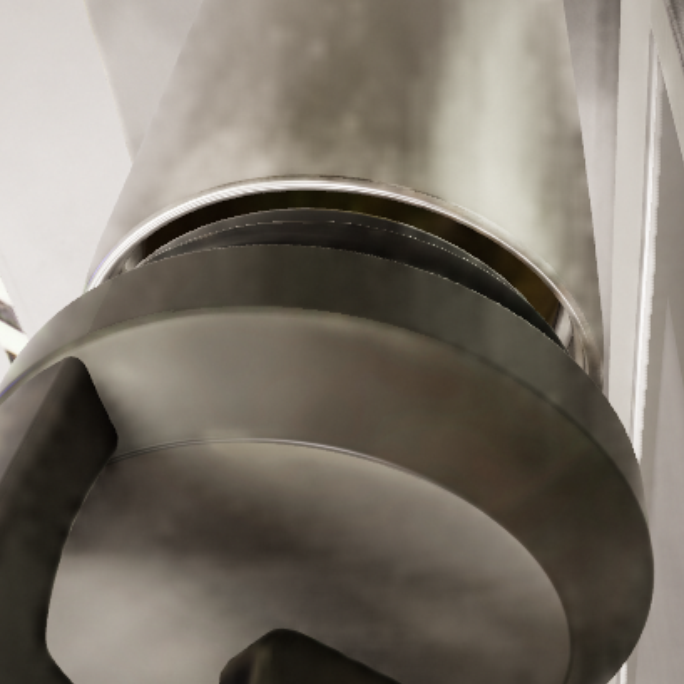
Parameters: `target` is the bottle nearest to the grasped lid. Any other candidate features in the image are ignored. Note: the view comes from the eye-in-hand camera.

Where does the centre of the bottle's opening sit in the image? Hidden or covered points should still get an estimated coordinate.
[331, 396]
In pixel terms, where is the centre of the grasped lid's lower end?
[329, 406]
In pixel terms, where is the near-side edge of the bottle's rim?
[362, 192]
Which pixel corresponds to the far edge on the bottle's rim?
[310, 539]
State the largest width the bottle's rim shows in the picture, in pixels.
507
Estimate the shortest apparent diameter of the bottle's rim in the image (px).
345
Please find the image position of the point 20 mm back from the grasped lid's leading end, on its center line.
[308, 521]
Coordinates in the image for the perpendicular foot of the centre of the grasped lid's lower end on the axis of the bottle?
[326, 433]
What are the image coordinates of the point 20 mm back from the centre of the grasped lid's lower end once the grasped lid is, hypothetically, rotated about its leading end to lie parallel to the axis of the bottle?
[310, 532]
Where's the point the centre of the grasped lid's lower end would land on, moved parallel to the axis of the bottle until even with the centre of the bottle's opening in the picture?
[334, 368]
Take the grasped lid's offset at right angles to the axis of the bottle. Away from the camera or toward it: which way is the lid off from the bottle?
toward
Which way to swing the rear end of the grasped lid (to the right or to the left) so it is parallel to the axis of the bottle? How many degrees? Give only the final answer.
1 degree right
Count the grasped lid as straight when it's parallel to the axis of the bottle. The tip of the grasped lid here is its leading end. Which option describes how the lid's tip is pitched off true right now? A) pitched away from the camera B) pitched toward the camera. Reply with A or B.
A
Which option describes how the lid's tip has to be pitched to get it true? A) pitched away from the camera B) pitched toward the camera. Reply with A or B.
B
